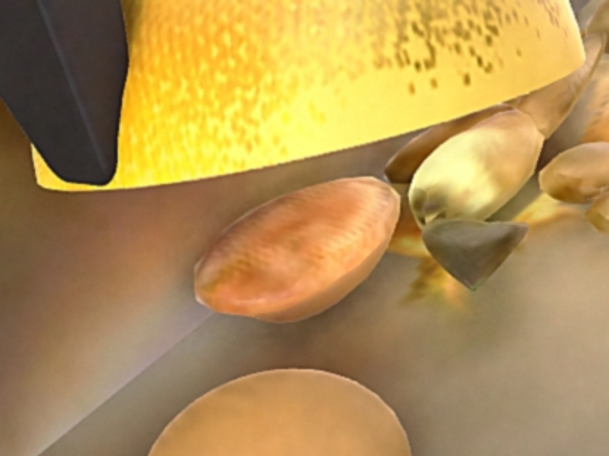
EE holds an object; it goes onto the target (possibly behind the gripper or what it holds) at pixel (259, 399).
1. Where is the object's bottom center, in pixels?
(291, 123)

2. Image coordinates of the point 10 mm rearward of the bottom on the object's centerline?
(273, 27)

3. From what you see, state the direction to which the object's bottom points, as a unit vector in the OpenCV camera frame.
[0.25, 0.92, 0.30]

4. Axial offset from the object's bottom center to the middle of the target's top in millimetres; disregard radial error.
32.1 mm

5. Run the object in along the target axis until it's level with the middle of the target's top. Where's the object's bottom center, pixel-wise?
(328, 376)

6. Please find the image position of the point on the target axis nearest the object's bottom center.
(215, 148)

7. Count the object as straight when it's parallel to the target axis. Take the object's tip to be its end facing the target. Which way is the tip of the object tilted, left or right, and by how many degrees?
Right, 2 degrees

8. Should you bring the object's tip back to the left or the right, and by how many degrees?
The left, 2°

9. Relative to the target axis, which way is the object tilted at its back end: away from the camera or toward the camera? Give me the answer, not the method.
Away

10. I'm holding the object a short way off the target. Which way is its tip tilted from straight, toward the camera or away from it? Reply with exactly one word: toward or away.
toward

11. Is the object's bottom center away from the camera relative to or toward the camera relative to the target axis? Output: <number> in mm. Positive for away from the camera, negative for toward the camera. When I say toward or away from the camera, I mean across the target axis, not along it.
2.2

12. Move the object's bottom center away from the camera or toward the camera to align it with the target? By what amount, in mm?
2.2 mm toward
